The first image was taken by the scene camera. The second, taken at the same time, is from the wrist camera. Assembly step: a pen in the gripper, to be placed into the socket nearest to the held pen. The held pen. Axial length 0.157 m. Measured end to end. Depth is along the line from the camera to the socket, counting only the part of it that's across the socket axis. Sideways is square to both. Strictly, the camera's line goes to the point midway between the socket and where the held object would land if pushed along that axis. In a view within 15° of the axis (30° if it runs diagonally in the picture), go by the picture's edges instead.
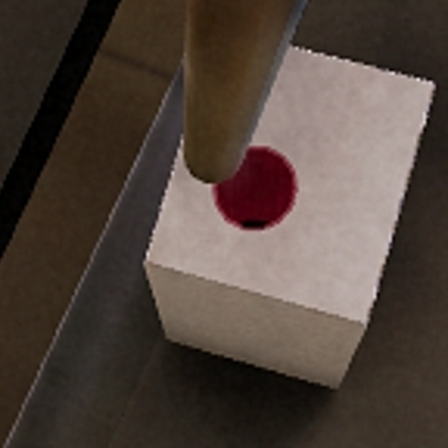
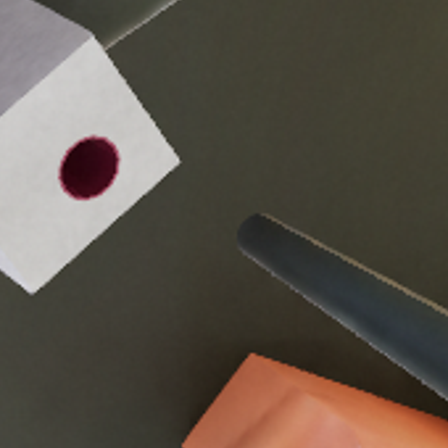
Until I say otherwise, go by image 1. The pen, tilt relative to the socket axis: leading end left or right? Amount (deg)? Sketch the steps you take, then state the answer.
Leading end at (212, 156)
20 mm back along its center line: (231, 65)
If it were straight, that would be at (206, 67)
The difference has a component of 24.8 px right
At about 19.03 px/mm, that's 24.8 / 19.03 = 1.3 mm
Its back end leans asin(1.3 / 20) = 4° that way, so its leading end points left
Final answer: left, 4°
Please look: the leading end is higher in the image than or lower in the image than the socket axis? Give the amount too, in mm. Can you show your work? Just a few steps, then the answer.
Leading end at (212, 156), socket at (254, 188)
Gap along the axis ≈ 23.6 mm
Pushed straight in, it lands at (218, 229)
Its miss has a component of 40.5 px toward the bottom of the picture
Scale that way ≈ 12.69 px/mm
Offset = 40.5 / 12.69 = 3.2 mm
Final answer: lower, 3.2 mm
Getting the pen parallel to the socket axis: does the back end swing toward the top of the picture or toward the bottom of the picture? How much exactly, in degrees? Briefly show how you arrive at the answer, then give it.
Leading end at (212, 156)
20 mm back along its center line: (231, 65)
If it were straight, that would be at (206, 67)
The difference has a component of 0.8 px toward the top of the picture
At about 18.17 px/mm, that's 0.8 / 18.17 = 0.0 mm
Its back end leans asin(0.0 / 20) = 0° that way
Final answer: 0°
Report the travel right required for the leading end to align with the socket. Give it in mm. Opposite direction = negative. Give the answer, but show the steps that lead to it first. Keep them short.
Leading end at (212, 156), socket at (254, 188)
Gap along the axis ≈ 23.6 mm
Pushed straight in, it lands at (218, 229)
Its miss has a component of 38.0 px left
Scale that way ≈ 13.1 px/mm
Offset = 38.0 / 13.1 = 2.9 mm
Final answer: +2.9
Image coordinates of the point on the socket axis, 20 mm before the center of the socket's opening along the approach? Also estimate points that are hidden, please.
(256, 121)
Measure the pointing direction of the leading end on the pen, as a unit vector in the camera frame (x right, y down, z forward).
[0.08, 0.18, 0.98]
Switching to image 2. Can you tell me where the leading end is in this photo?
(251, 231)
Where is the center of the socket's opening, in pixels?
(89, 168)
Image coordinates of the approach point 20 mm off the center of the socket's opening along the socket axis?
(190, 233)
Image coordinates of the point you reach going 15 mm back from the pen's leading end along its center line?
(334, 283)
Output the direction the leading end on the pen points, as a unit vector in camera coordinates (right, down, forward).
[-0.40, -0.21, 0.89]
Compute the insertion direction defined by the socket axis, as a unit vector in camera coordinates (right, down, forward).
[-0.45, -0.24, 0.86]
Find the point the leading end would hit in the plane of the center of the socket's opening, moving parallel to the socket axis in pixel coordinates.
(128, 154)
